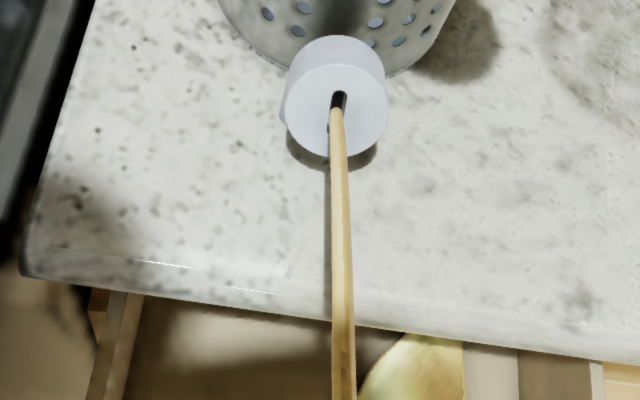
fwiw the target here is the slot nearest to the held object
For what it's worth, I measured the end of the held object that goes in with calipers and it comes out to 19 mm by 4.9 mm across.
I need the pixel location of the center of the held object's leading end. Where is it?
[337, 123]
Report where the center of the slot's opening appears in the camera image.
[336, 113]
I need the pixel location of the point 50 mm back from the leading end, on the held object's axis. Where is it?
[337, 197]
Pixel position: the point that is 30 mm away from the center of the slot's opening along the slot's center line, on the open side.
[336, 153]
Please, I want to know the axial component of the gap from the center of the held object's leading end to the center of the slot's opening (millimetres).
3 mm
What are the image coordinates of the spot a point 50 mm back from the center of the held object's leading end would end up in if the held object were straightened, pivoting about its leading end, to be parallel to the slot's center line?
[338, 197]
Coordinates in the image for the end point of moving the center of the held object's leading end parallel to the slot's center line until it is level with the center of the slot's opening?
[337, 119]
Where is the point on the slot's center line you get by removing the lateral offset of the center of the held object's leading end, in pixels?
[336, 117]
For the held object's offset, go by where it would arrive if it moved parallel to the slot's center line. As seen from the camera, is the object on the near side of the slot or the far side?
far
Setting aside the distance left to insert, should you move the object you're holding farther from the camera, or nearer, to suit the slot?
Nearer
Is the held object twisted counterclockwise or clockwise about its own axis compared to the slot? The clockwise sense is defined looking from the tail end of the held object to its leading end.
Counterclockwise
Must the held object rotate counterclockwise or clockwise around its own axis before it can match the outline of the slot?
Clockwise
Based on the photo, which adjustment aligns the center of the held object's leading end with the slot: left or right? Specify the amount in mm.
0 mm
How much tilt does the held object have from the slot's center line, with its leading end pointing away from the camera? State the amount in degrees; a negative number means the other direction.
-0.3
